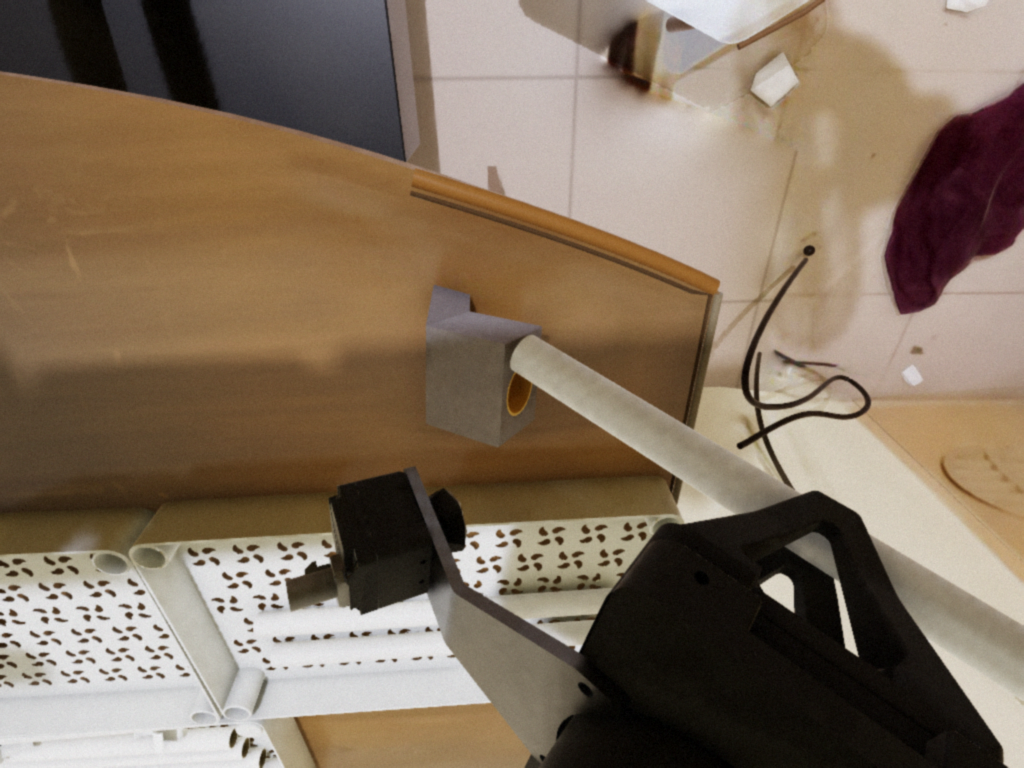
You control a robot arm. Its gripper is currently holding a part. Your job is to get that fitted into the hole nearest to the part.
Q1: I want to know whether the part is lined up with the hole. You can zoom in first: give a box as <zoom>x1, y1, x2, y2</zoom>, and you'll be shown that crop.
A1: <zoom>470, 220, 690, 440</zoom>
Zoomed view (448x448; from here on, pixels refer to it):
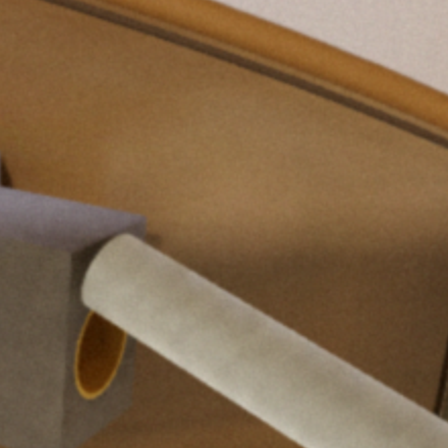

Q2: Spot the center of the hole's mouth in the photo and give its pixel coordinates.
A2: (102, 345)

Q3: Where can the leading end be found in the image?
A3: (109, 271)

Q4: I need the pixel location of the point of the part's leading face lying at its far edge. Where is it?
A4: (127, 277)

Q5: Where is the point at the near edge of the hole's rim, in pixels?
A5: (80, 342)

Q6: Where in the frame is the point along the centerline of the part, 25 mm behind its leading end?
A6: (206, 331)

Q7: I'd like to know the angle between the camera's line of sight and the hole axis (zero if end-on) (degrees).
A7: 65

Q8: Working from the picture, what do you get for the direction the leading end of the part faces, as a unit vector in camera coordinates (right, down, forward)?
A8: [-0.74, -0.49, 0.45]

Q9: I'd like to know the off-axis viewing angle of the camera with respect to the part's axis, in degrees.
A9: 63

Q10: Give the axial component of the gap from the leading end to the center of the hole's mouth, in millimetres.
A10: 4

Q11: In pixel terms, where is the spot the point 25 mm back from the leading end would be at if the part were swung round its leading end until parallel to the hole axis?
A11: (222, 297)

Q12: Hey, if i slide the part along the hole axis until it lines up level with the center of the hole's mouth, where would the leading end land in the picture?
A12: (93, 267)

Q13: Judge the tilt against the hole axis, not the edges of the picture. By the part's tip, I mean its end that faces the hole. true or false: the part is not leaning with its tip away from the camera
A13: false

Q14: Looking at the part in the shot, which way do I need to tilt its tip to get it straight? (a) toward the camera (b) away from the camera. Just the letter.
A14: a

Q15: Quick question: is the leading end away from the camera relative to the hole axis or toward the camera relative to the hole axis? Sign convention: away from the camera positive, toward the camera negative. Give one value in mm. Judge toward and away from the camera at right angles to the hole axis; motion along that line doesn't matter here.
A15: -14

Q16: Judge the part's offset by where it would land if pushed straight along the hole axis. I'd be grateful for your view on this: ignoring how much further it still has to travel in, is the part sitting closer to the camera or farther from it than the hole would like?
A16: closer

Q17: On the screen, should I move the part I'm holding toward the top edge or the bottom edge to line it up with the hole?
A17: bottom

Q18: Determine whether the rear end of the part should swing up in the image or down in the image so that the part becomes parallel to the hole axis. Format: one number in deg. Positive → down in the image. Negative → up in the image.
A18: -17
